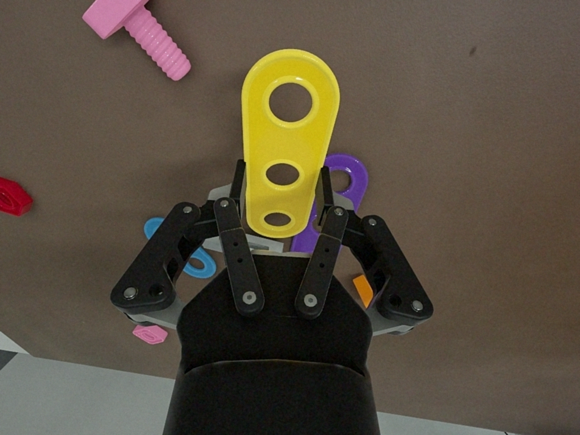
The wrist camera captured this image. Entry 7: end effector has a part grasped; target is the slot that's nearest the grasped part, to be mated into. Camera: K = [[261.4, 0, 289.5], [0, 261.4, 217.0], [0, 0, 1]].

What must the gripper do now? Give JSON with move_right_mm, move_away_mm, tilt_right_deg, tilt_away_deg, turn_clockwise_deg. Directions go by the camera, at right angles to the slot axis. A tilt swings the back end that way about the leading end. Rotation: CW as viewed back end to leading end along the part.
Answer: {"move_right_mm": -31.2, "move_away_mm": 6.5, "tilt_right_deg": -3, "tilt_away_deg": -12, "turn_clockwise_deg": 12}
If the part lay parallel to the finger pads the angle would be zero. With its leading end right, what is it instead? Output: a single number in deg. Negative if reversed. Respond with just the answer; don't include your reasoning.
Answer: 0
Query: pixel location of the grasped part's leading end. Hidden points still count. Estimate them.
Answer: [275, 236]
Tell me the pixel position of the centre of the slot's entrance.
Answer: [243, 243]
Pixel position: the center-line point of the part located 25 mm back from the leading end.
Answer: [277, 220]
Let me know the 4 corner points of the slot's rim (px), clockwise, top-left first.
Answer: [220, 234], [269, 246], [268, 252], [218, 240]
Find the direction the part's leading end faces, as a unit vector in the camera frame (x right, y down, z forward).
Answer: [-0.10, 0.60, 0.79]
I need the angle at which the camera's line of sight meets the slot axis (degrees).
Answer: 20
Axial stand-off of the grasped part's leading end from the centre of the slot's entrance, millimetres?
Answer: Hard to tell from this far: about 11 to 40 mm. A closer look would help.
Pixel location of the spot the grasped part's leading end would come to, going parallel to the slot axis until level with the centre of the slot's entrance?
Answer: [274, 246]
